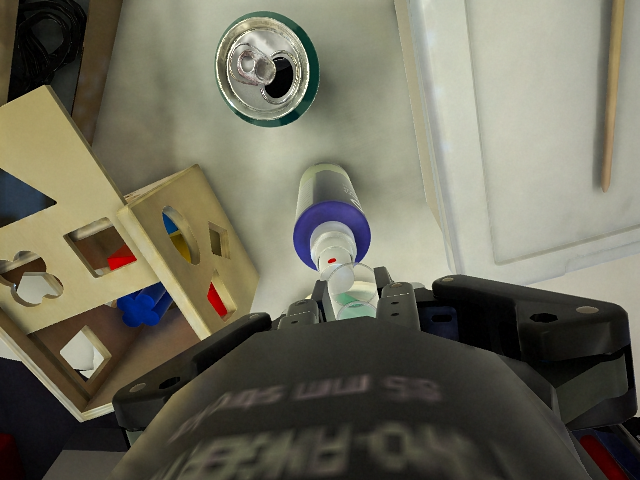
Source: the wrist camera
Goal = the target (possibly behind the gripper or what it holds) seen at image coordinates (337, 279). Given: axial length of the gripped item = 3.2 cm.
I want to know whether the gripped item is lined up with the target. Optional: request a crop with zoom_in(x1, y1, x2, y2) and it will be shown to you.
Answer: zoom_in(310, 230, 410, 330)
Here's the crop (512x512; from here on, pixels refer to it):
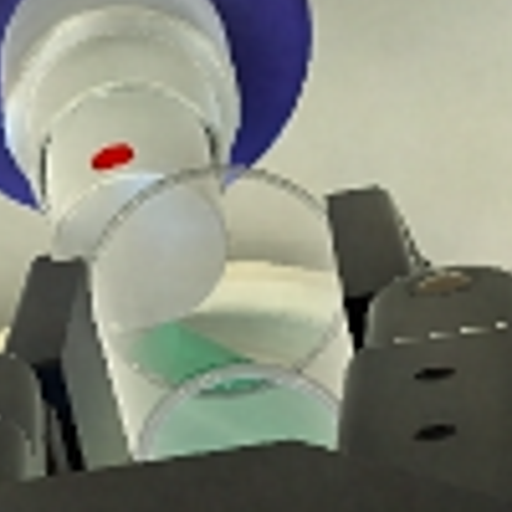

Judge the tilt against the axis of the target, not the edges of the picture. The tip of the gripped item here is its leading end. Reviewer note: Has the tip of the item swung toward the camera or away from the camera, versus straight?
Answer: The tip has swung 1.8° away from the camera.

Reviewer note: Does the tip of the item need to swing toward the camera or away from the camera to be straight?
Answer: The tip needs to swing 1.8° toward the camera.

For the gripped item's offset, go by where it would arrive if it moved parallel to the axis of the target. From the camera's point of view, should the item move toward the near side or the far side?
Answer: Toward the near side.

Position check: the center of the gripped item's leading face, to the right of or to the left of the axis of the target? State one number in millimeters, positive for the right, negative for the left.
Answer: 7.3

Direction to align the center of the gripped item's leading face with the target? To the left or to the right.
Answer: Left

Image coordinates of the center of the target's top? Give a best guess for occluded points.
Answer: (140, 254)

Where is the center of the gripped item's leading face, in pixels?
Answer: (220, 282)

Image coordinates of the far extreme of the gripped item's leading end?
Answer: (237, 393)

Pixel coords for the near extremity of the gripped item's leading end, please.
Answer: (201, 165)

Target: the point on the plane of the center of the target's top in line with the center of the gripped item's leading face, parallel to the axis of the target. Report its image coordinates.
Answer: (219, 278)

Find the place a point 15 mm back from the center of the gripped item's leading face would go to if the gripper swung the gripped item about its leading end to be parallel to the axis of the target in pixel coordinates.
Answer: (237, 365)
